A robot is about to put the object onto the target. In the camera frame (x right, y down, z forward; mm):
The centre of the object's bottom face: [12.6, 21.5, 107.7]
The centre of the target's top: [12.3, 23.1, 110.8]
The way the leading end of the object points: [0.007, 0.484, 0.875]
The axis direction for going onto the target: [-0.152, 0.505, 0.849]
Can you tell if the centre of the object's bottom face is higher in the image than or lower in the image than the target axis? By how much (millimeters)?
lower, 0.2 mm

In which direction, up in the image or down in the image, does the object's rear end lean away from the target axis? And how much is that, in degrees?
down, 2°

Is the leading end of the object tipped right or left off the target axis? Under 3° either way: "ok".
right
